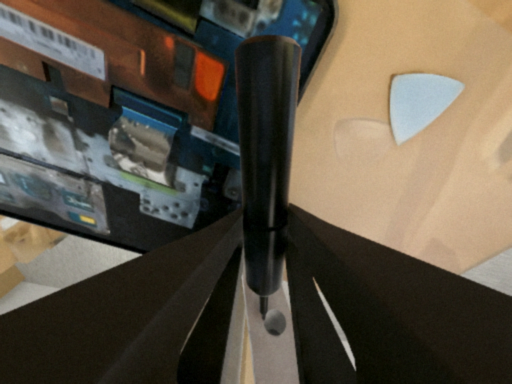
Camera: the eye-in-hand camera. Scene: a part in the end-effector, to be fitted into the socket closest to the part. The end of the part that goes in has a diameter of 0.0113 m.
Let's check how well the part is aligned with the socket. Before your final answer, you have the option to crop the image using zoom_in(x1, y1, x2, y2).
zoom_in(220, 260, 320, 360)
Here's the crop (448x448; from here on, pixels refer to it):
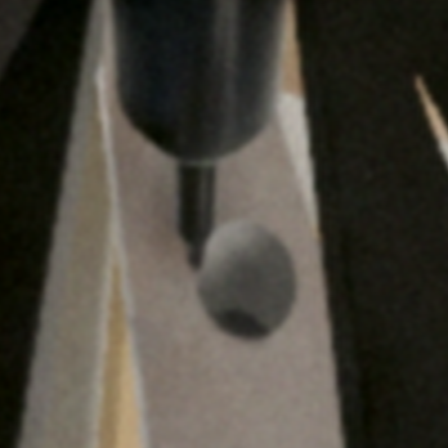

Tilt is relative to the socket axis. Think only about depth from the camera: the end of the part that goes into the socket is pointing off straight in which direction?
Toward the camera

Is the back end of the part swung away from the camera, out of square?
Yes
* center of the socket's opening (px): (245, 276)
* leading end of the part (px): (194, 268)
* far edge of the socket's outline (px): (248, 220)
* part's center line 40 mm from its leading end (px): (198, 63)
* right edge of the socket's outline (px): (297, 285)
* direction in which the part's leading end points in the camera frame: [0.01, 0.90, 0.44]
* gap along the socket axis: 2 mm
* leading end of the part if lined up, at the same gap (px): (246, 270)
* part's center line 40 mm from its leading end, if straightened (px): (200, 104)
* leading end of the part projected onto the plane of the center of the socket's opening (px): (194, 275)
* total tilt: 7 deg
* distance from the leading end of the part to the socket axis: 7 mm
